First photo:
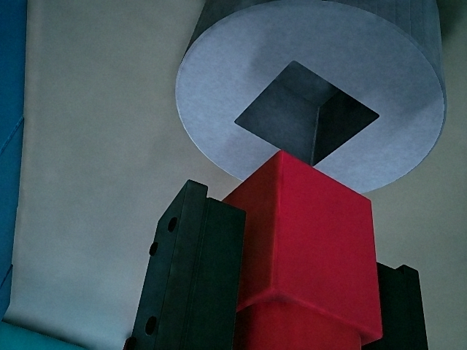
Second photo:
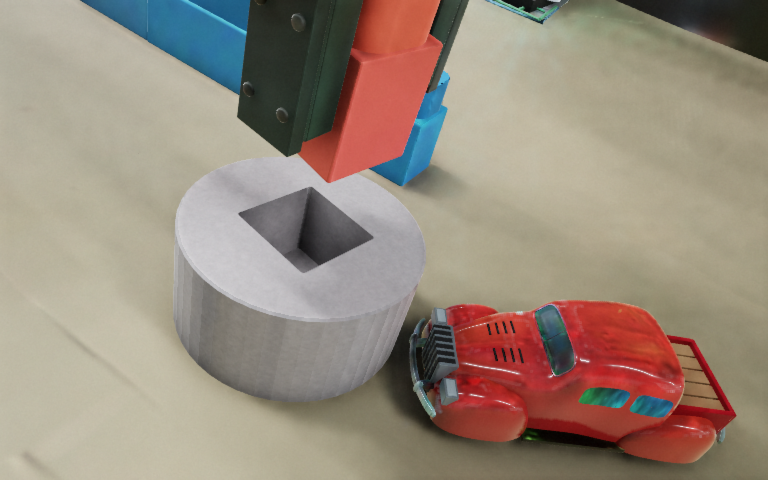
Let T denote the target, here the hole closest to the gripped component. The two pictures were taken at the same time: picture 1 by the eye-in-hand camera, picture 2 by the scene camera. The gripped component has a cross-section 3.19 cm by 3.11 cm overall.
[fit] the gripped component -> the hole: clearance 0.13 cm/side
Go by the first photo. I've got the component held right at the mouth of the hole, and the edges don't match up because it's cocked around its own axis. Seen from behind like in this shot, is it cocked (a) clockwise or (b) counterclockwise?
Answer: a
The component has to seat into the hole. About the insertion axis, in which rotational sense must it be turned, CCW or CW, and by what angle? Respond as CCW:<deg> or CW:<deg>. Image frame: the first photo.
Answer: CCW:2
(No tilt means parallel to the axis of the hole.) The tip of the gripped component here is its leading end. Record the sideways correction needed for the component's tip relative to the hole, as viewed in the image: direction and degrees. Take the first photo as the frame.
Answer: Right, 5°
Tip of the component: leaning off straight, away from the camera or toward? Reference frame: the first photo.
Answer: Away
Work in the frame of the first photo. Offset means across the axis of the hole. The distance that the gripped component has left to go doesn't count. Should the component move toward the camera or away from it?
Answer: away
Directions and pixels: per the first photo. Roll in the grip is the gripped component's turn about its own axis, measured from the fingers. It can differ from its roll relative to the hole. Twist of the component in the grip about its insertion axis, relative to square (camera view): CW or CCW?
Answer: CW
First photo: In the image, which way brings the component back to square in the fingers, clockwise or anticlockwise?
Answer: anticlockwise
